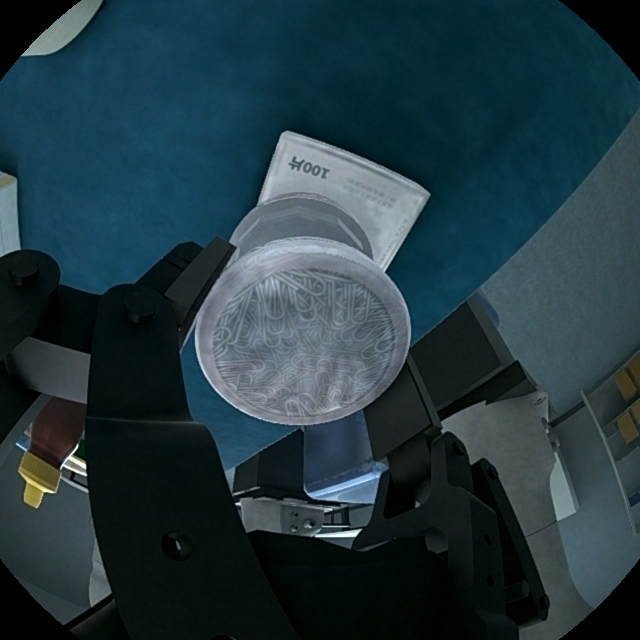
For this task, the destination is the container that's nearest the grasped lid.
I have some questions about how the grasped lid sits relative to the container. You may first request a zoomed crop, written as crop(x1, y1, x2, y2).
crop(80, 190, 440, 550)
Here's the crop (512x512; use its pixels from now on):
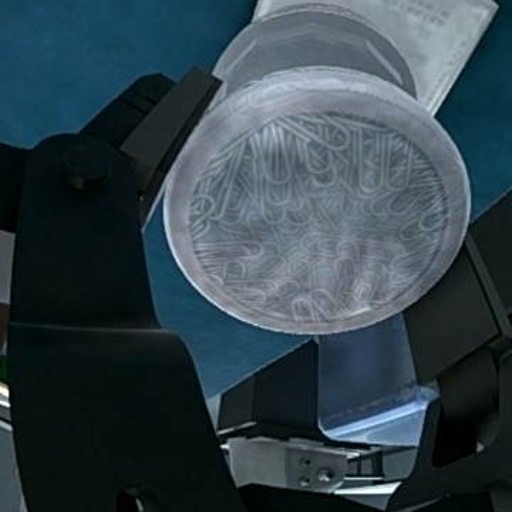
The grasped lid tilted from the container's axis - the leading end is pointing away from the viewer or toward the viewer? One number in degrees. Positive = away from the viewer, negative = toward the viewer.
12
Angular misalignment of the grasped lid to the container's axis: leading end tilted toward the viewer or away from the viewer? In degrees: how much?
12° away
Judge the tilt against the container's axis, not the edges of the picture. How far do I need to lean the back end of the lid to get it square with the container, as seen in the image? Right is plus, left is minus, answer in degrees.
-4°
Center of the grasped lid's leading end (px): (317, 210)
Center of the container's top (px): (310, 129)
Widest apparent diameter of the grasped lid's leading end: 281 px
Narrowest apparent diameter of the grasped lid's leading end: 240 px
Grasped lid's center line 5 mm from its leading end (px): (318, 223)
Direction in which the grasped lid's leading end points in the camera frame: [-0.11, -0.50, 0.86]
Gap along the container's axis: 31.0 mm
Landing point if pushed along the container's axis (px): (320, 129)
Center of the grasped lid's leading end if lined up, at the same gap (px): (303, 210)
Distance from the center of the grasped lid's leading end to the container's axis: 3.0 mm
